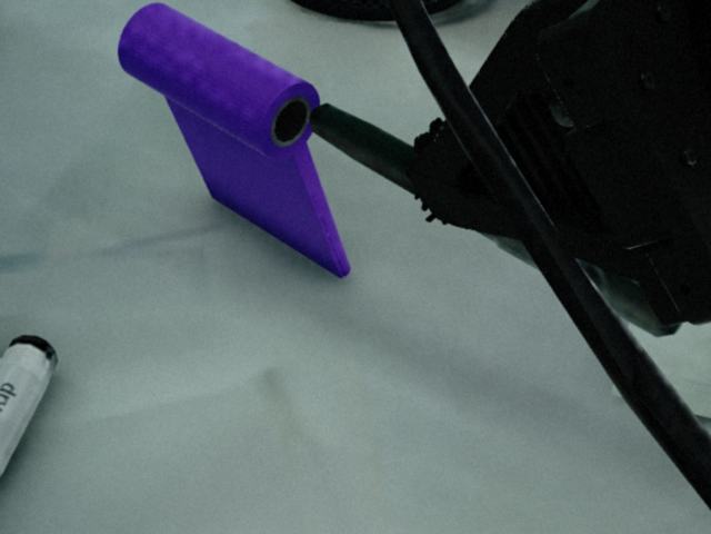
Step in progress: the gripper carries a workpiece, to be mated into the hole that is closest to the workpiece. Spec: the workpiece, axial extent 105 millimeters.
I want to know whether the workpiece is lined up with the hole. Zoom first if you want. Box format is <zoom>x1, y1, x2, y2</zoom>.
<zoom>210, 10, 430, 230</zoom>
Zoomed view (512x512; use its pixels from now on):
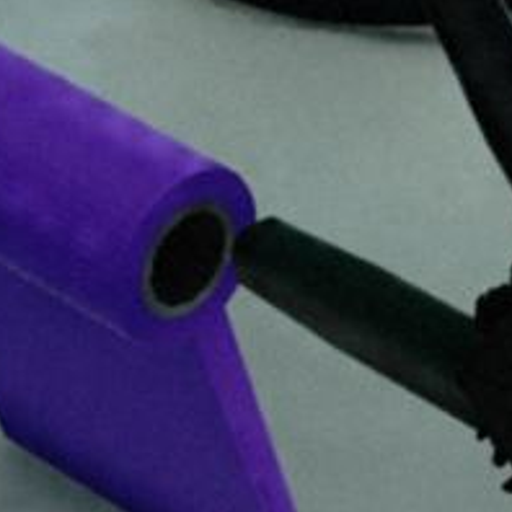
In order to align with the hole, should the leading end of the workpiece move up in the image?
no
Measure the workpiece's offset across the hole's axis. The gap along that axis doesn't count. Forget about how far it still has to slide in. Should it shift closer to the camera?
Yes
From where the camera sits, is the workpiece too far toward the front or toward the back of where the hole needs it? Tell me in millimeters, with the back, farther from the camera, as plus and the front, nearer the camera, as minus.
+3.1 mm
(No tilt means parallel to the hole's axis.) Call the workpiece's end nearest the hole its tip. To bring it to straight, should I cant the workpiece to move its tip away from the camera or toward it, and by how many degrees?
Tip away from the camera, 14°
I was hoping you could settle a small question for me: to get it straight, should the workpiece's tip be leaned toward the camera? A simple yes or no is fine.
No
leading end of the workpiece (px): x=241, y=241
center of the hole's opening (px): x=188, y=259
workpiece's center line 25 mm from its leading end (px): x=433, y=348
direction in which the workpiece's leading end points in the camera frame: [-0.82, -0.48, 0.32]
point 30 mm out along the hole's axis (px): x=391, y=374
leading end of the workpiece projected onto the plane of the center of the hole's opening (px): x=223, y=231
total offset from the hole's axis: 5.4 mm
